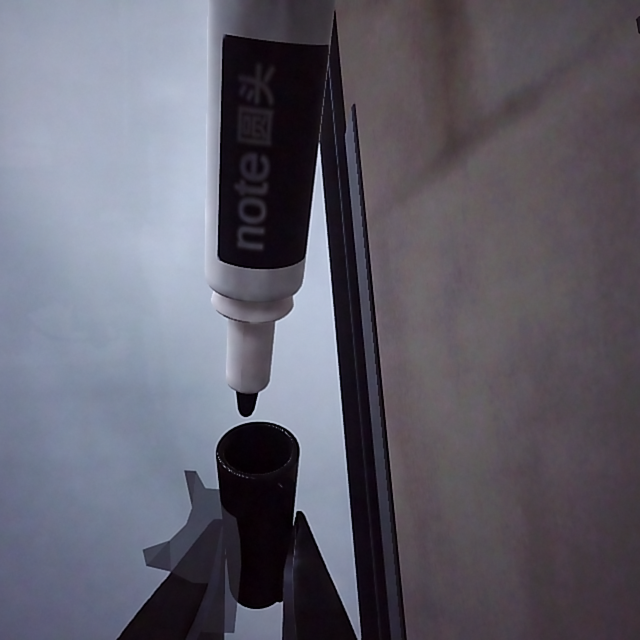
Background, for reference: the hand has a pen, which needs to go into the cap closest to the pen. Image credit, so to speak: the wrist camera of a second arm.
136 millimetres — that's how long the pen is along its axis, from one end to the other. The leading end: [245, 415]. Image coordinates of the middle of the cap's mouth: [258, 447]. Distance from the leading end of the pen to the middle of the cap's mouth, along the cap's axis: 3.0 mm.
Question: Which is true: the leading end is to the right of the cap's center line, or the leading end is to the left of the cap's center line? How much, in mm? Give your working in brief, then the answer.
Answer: Leading end at [245, 415], cap at [258, 447]
Gap along the axis ≈ 3.0 mm
Pushed straight in, it lands at [245, 428]
Its miss has a component of 12.4 px to the left
Scale that way ≈ 5.77 px/mm
Offset = 12.4 / 5.77 = 2.1 mm
Answer: 2.1 mm left
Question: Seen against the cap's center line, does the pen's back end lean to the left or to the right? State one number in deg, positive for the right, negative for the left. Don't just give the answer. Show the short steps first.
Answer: Leading end at [245, 415]
50 mm back along its center line: [264, 121]
If it were straight, that would be at [244, 119]
The difference has a component of 20.2 px to the right
At about 7.64 px/mm, that's 20.2 / 7.64 = 2.6 mm
Its back end leans asin(2.6 / 50) = 3° that way, so its leading end points to the left
Answer: 3
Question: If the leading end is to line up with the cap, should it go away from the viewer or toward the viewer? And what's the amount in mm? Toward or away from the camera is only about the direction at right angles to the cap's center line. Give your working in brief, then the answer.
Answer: Leading end at [245, 415], cap at [258, 447]
Gap along the axis ≈ 3.0 mm
Pushed straight in, it lands at [245, 428]
Its miss has a component of 19.3 px away from the viewer
Scale that way ≈ 3.9 px/mm
Offset = 19.3 / 3.9 = 4.9 mm
Answer: 4.9 mm toward
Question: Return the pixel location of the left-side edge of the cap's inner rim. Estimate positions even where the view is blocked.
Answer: [223, 448]
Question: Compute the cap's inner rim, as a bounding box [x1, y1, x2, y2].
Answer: [223, 425, 292, 473]
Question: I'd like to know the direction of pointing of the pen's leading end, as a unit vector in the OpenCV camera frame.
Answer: [-0.11, 0.86, 0.50]
